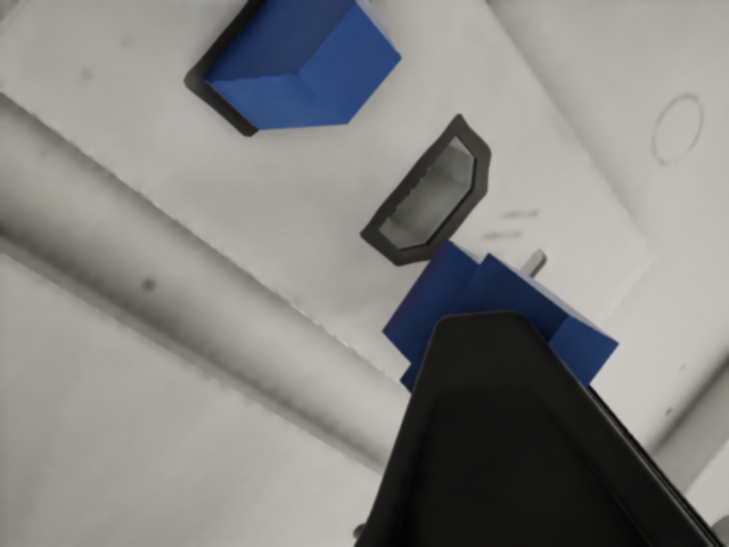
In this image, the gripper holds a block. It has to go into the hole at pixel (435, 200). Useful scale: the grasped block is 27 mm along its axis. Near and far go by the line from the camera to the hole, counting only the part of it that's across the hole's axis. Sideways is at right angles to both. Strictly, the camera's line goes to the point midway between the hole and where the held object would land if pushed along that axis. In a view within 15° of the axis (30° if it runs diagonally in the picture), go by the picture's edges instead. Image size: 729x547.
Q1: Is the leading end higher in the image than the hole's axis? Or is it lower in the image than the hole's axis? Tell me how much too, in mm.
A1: lower, 12 mm
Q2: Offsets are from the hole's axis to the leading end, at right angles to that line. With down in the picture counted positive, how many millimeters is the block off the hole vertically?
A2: 12 mm
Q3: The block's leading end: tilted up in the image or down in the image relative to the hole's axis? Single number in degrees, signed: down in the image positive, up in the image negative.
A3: -4
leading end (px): (430, 294)
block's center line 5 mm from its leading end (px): (449, 311)
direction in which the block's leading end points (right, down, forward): [-0.46, -0.46, 0.75]
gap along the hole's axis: 9 mm
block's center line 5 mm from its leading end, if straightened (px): (450, 308)
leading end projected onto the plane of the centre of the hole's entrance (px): (398, 270)
